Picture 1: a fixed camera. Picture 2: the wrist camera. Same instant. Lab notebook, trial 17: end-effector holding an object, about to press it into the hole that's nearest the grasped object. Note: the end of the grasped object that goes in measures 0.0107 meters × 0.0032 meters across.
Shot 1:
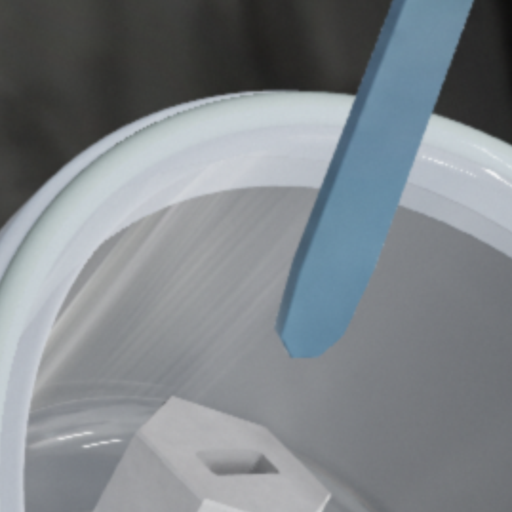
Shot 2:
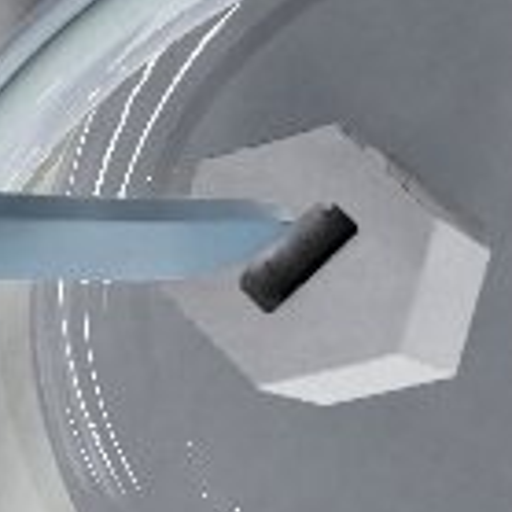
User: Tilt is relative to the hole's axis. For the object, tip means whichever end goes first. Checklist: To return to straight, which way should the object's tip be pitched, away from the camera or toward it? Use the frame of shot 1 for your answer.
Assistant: The tip should be pitched 7° toward the camera.
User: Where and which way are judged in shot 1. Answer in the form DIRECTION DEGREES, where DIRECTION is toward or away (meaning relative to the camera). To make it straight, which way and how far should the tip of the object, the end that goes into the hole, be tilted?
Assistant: toward 7
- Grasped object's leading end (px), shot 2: [260, 237]
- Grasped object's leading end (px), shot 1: [300, 353]
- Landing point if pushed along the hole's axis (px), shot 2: [299, 255]
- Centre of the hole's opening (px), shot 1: [236, 461]
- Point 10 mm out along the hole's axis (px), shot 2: [274, 244]
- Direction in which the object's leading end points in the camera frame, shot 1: [-0.30, 0.76, 0.57]
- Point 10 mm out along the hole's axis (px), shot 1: [271, 398]
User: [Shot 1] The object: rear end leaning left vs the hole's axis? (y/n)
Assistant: Yes
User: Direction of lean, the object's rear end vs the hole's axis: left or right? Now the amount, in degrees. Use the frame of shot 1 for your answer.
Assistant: 9° left
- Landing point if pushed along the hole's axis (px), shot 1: [238, 463]
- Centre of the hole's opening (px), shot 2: [296, 255]
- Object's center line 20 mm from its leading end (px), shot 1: [348, 216]
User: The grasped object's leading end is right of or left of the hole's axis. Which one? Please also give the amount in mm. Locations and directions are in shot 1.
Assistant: 0 mm
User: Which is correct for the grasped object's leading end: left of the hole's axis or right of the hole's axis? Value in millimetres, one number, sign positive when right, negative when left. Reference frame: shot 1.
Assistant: 0
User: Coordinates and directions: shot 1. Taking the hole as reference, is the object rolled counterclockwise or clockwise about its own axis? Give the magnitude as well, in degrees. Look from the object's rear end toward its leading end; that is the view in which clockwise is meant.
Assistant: 14° clockwise
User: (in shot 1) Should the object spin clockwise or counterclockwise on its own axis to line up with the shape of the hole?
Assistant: Counterclockwise
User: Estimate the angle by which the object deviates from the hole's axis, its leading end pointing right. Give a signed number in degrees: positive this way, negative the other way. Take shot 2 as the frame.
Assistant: 10
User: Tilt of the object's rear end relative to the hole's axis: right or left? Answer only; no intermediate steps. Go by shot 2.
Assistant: Left
